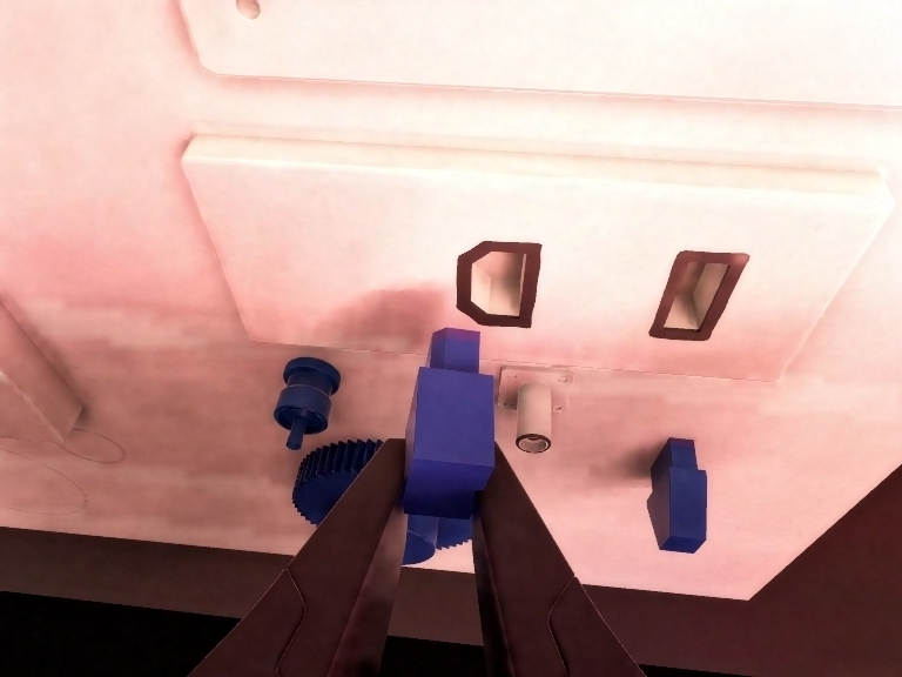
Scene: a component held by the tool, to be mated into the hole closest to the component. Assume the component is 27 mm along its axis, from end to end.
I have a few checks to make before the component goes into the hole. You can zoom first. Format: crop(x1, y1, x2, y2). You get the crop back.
crop(280, 140, 610, 470)
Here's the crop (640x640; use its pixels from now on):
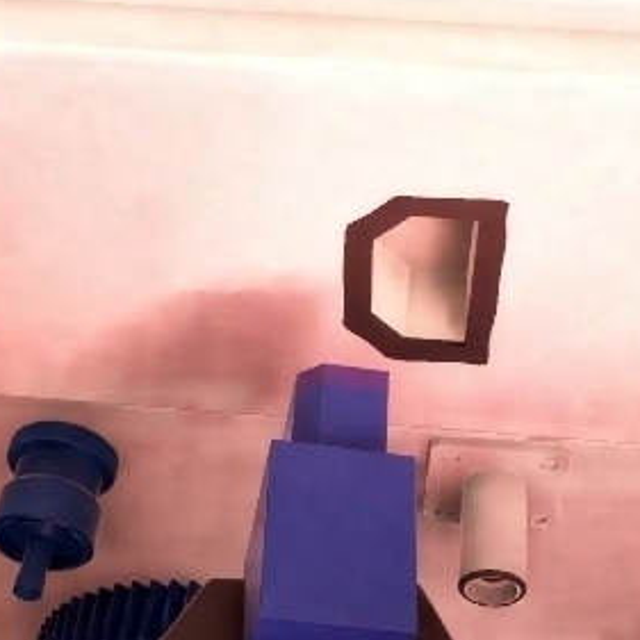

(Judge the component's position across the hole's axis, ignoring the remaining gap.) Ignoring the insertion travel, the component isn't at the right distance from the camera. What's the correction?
Bring it closer to the camera.

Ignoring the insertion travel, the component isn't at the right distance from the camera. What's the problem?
It's too far from the camera.

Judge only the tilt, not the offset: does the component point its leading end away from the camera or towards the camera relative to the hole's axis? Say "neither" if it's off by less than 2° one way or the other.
neither

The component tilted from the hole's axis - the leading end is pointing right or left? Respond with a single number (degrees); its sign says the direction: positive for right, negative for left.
-4

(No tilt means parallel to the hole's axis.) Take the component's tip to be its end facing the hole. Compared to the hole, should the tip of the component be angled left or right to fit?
Right.
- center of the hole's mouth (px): (421, 284)
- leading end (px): (329, 418)
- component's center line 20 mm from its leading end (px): (321, 610)
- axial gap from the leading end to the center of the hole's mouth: 15.4 mm
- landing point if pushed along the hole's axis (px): (344, 298)
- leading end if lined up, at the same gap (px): (411, 406)
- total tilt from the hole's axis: 4°
